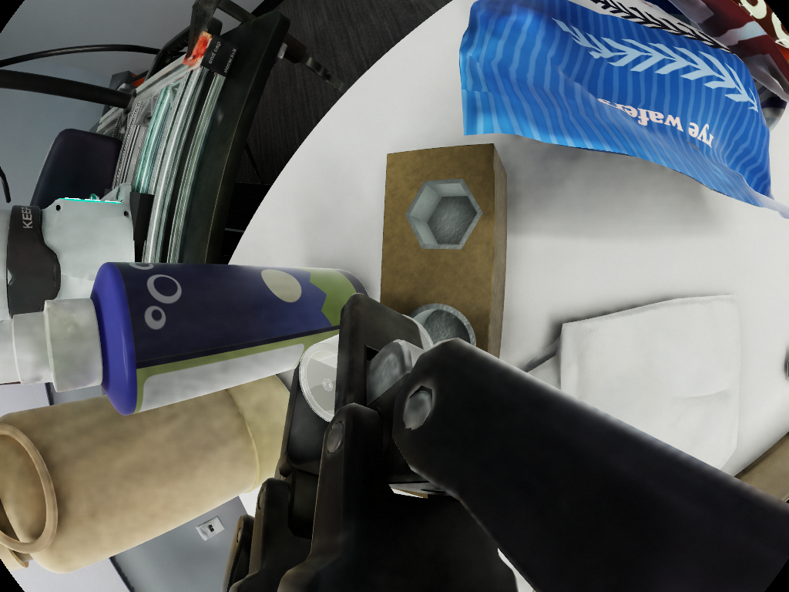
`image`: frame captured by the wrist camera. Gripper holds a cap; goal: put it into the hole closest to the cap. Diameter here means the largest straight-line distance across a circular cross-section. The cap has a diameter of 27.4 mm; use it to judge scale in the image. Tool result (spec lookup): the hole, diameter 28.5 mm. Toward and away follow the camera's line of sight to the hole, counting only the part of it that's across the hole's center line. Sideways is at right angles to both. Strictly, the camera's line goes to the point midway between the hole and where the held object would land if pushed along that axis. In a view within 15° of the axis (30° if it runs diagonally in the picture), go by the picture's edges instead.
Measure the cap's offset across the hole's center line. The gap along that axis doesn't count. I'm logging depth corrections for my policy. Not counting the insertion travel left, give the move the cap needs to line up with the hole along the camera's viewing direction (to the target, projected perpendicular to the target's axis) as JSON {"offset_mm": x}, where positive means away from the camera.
{"offset_mm": -2}
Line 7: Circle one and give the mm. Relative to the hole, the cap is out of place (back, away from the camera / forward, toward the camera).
Back, away from the camera, 2 mm
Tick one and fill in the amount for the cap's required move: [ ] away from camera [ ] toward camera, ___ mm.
Toward camera, 2 mm
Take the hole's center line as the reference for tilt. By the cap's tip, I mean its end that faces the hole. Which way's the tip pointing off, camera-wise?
Toward the camera.
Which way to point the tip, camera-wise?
Away from the camera.
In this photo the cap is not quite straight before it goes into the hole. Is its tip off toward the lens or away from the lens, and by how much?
Toward the lens, 6°
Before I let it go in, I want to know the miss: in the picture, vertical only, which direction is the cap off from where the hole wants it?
Up
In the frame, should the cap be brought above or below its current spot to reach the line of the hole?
Below
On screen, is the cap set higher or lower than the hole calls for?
higher
